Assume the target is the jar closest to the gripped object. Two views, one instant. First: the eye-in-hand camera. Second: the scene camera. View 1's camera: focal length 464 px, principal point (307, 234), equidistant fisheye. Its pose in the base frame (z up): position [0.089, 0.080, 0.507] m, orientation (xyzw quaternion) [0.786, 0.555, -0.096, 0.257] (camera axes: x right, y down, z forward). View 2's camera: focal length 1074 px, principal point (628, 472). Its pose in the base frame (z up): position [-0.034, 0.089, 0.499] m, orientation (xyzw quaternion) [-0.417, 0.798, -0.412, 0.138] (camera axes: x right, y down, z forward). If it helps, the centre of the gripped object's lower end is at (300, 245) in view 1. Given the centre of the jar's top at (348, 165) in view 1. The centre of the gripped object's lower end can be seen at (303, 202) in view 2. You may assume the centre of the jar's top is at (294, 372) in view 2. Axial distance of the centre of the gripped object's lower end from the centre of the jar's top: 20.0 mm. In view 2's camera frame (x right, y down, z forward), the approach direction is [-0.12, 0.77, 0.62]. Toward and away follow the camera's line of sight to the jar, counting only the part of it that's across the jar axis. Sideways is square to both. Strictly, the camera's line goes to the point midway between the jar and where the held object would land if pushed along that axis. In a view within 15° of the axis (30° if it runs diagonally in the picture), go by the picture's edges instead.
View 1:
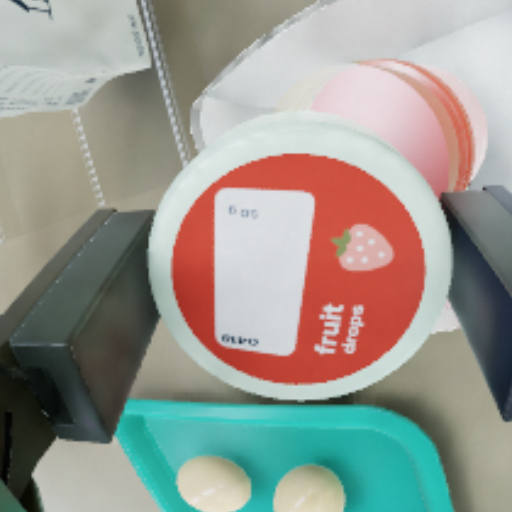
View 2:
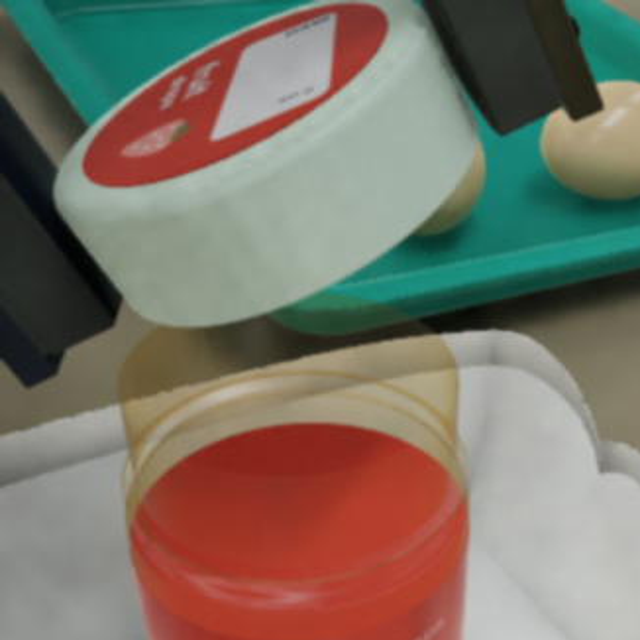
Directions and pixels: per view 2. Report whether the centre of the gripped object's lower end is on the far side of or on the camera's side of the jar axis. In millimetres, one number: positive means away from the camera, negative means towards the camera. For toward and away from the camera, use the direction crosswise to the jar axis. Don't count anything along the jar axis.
13.4
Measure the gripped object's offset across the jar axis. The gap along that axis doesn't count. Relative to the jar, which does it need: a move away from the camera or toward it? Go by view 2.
toward
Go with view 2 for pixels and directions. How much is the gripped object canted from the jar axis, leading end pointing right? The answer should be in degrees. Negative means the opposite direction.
26
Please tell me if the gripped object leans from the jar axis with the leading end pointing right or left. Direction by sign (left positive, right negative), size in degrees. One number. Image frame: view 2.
-26
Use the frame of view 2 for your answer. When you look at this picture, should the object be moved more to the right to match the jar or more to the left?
left
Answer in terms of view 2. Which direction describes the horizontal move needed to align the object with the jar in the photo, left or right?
Left
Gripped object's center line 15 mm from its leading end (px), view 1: (299, 276)
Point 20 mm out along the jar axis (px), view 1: (312, 182)
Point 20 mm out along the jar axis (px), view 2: (284, 247)
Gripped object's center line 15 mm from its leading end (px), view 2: (245, 108)
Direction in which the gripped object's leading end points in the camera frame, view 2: [0.32, 0.68, 0.67]
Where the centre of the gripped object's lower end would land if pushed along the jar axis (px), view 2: (311, 322)
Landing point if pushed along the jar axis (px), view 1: (337, 219)
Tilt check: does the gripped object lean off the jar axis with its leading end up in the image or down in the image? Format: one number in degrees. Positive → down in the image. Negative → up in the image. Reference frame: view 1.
-15
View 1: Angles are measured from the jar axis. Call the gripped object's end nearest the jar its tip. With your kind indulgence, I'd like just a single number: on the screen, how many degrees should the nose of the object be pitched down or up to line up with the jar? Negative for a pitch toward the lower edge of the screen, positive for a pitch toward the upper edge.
-15°
